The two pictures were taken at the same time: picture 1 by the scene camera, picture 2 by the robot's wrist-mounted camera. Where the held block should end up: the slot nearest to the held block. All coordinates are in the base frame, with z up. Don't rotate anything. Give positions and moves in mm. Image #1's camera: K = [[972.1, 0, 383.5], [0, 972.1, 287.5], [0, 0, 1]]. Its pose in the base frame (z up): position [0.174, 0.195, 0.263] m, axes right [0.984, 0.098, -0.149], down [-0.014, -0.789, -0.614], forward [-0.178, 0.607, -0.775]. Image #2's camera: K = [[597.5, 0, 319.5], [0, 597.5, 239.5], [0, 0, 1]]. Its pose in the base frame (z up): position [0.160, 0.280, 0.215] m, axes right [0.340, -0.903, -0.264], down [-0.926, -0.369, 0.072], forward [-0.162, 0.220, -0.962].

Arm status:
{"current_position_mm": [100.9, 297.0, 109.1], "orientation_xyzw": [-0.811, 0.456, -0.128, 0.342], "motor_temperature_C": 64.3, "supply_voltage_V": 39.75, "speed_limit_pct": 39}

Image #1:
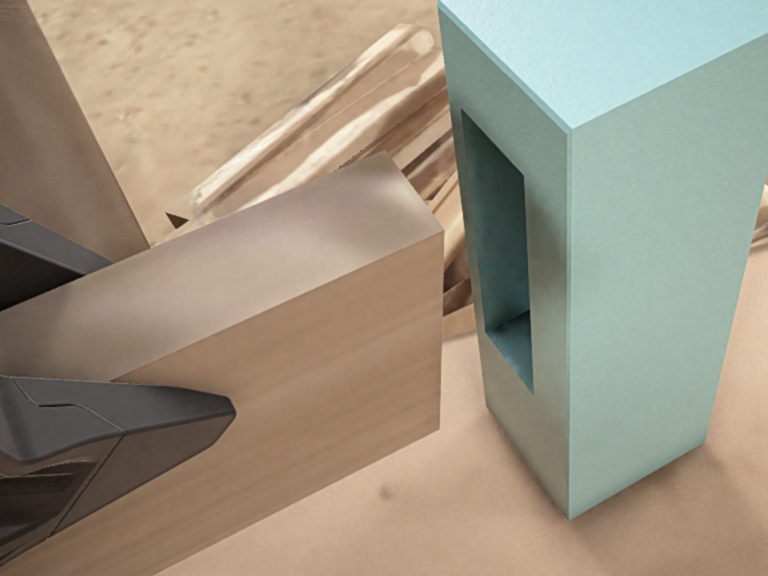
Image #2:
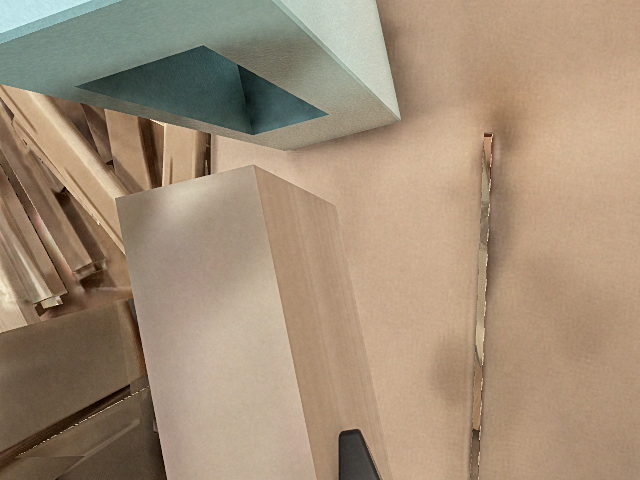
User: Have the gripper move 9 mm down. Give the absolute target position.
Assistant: [100.9, 297.0, 100.1]
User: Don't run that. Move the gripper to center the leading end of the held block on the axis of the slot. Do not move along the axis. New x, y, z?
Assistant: [100.2, 298.0, 105.7]
